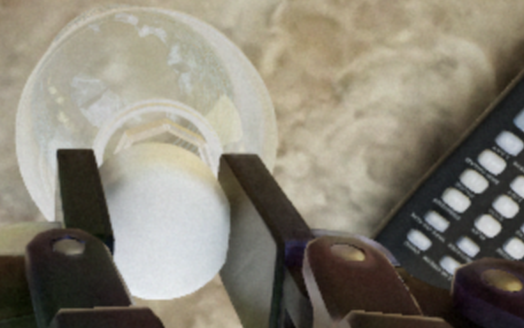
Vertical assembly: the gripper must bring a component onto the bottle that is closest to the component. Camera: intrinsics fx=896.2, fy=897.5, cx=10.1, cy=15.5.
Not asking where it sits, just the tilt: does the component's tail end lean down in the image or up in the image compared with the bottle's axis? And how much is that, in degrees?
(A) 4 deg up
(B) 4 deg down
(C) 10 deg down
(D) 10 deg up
C

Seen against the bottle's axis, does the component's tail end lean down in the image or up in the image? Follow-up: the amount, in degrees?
down, 10 deg

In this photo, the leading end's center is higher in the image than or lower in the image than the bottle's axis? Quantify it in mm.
lower, 4.6 mm
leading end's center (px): (152, 210)
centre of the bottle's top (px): (164, 179)
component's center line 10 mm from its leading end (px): (161, 233)
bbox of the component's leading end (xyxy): [80, 142, 223, 275]
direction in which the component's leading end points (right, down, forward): [-0.01, -0.20, 0.98]
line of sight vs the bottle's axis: 13 deg
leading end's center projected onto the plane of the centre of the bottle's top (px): (149, 202)
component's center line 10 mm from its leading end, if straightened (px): (156, 223)
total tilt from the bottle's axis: 11 deg
